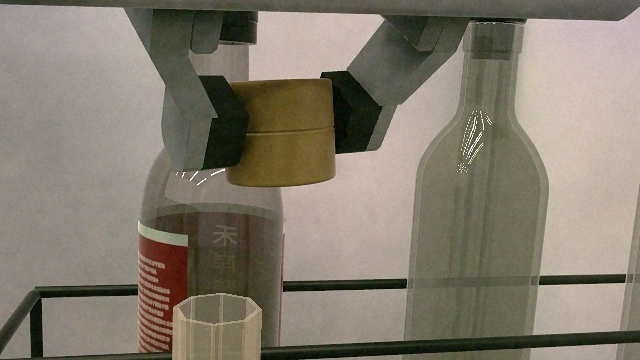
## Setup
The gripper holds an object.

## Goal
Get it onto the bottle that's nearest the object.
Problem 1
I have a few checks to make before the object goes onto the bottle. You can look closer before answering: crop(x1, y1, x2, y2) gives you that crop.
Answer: crop(70, 0, 430, 360)
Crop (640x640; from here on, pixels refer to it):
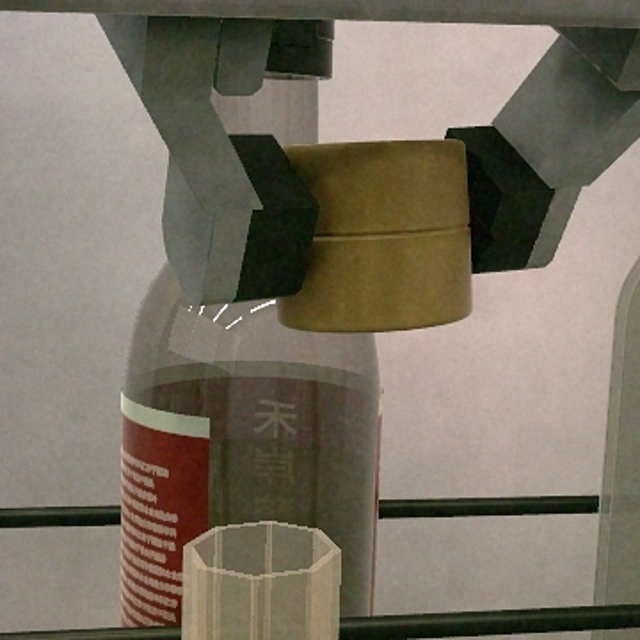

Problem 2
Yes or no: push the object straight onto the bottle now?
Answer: No. Tilt the object's top 5.0 degrees to the right, pivoting on its lower end. Shift the object 15.9 mm to the left. Then slide it straight on.

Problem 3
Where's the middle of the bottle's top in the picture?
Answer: (262, 548)

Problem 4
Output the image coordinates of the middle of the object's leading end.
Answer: (375, 318)

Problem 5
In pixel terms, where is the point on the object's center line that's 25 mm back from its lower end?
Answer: (367, 150)

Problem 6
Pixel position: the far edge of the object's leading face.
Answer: (371, 305)

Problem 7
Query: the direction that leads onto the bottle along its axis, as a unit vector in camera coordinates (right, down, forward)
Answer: [-0.05, 0.99, 0.16]

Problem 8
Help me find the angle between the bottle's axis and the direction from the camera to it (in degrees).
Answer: 68.4 degrees

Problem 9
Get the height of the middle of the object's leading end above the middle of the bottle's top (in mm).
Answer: 36.5 mm

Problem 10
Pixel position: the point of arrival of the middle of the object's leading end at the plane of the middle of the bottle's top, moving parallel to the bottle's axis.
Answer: (365, 548)

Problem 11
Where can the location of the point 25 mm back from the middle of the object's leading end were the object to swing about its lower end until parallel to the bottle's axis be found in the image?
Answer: (382, 150)
